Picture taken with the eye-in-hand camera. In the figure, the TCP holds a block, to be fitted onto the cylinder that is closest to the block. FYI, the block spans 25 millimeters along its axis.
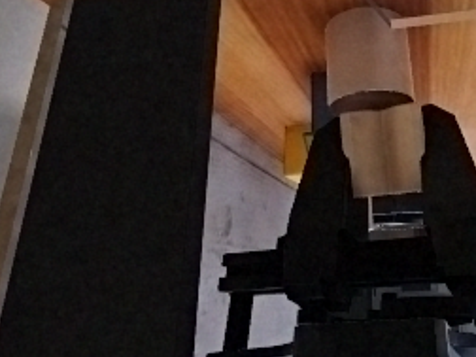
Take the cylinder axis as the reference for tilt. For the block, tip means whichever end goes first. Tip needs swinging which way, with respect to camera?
Away from the camera.
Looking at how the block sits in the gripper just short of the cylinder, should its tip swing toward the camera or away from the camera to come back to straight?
Its tip should swing 10° away from the camera.
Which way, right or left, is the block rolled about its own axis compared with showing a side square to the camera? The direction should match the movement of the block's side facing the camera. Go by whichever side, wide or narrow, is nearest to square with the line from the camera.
left
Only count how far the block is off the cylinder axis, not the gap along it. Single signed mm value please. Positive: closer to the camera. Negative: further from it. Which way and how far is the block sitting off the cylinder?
4
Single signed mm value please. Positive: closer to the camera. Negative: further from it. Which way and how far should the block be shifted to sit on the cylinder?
-4
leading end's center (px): [384, 113]
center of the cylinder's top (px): [371, 108]
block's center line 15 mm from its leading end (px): [389, 160]
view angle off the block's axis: 80°
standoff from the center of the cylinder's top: 4 mm
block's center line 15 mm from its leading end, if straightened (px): [388, 159]
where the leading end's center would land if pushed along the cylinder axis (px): [383, 102]
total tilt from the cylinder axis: 10°
